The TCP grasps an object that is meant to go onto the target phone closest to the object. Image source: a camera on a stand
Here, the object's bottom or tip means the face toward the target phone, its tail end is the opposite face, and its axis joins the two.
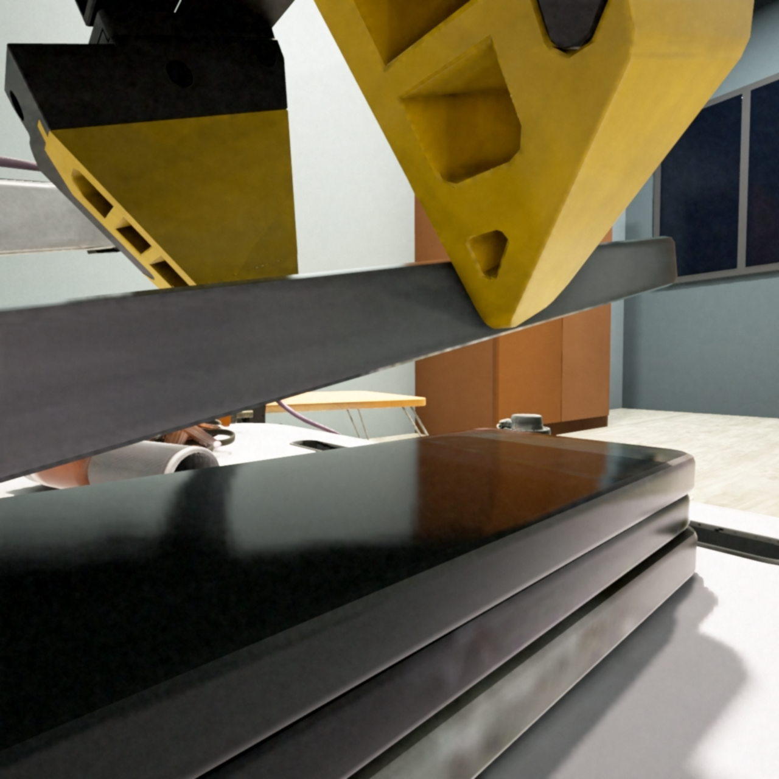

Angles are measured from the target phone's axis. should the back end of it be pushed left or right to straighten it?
right
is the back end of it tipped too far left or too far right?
left
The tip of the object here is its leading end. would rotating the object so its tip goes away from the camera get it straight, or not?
no
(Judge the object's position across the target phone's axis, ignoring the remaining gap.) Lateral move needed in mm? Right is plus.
6 mm
